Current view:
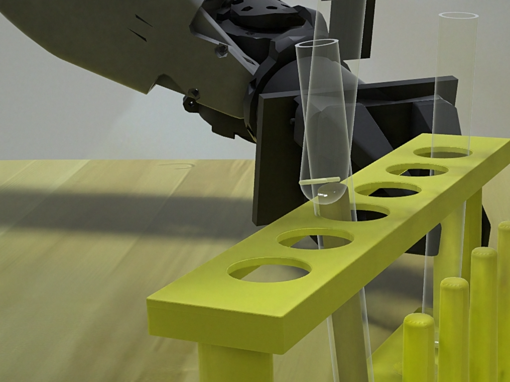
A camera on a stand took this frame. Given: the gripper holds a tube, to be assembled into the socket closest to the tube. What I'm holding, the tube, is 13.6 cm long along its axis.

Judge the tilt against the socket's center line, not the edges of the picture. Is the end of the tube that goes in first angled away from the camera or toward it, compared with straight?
toward
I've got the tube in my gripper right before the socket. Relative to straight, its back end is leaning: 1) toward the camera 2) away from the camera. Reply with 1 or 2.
2
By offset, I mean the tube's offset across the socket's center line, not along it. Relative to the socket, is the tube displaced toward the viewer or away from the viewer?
Away from the viewer
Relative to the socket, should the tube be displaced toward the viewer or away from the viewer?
Toward the viewer
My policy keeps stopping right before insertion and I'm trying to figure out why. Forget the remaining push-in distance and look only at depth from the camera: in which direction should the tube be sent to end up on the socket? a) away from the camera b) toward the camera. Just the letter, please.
b
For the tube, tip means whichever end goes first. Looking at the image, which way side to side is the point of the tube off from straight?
Left
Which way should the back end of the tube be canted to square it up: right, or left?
It should be canted left.
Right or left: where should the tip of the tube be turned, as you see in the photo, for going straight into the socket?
right
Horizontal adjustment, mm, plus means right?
-2 mm
